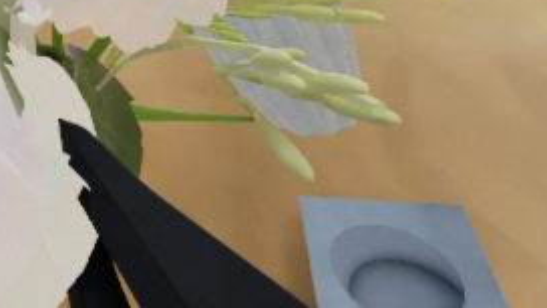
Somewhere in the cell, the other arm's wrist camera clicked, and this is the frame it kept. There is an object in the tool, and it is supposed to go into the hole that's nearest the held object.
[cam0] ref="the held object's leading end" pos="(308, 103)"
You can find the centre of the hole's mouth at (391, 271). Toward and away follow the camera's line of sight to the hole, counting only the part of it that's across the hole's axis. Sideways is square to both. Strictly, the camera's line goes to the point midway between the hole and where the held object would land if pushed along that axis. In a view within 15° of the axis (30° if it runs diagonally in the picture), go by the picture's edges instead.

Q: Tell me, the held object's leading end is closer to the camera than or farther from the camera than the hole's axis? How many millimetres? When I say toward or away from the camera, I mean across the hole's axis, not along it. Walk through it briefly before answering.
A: Leading end at (308, 103), hole at (391, 271)
Gap along the axis ≈ 154.1 mm
Pushed straight in, it lands at (393, 262)
Its miss has a component of 10.4 px farther from the camera
Scale that way ≈ 1.75 px/mm
Offset = 10.4 / 1.75 = 5.9 mm
Final answer: 5.9 mm farther

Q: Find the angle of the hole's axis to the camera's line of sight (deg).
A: 31

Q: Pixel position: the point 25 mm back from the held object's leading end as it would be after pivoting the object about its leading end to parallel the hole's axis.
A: (292, 73)

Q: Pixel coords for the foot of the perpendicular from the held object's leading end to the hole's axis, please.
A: (304, 111)
